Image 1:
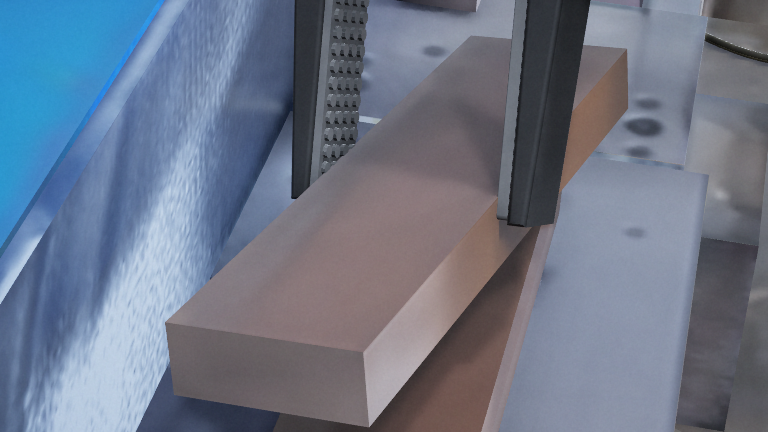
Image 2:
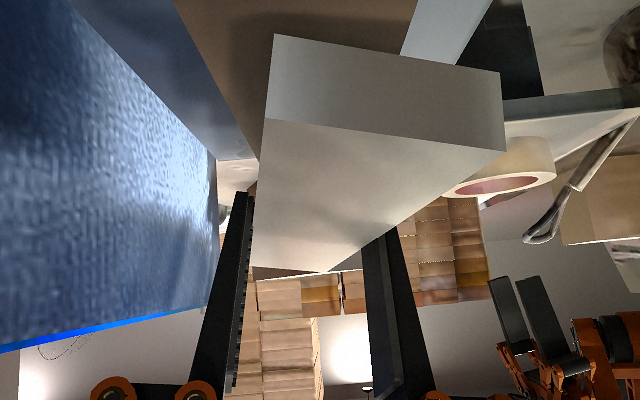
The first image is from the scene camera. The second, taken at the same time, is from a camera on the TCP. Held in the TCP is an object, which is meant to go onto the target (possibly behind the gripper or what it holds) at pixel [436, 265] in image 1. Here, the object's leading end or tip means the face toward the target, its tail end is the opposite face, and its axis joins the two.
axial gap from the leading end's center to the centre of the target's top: 17.6 mm
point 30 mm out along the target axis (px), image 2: (318, 221)
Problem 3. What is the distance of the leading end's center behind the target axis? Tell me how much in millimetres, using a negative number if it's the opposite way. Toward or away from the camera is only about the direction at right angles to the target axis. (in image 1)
-11.8
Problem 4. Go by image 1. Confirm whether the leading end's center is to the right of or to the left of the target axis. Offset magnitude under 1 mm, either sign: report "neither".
left
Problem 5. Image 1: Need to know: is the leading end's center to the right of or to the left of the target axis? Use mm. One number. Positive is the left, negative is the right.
2.2
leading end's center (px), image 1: (430, 233)
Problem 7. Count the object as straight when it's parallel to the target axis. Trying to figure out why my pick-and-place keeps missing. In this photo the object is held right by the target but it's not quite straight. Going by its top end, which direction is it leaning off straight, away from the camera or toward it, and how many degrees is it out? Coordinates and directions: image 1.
Away from the camera, 8°
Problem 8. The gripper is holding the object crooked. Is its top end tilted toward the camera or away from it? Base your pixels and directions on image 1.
away
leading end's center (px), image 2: (314, 194)
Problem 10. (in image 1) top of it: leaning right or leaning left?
left
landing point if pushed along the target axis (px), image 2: (310, 151)
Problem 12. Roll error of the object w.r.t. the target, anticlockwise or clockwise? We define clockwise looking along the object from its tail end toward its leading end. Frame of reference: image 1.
clockwise
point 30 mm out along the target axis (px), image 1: (444, 164)
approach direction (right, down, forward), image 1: [-0.05, 0.83, 0.56]
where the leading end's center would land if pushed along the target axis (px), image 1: (425, 292)
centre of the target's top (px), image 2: (310, 141)
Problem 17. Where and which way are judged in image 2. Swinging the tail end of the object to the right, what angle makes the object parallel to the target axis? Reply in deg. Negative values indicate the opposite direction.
9
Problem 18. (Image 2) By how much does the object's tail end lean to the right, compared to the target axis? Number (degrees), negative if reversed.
-9
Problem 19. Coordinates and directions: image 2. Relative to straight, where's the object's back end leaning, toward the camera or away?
It's leaning toward the camera.
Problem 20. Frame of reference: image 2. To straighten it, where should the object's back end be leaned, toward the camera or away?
It should be leaned away from the camera.
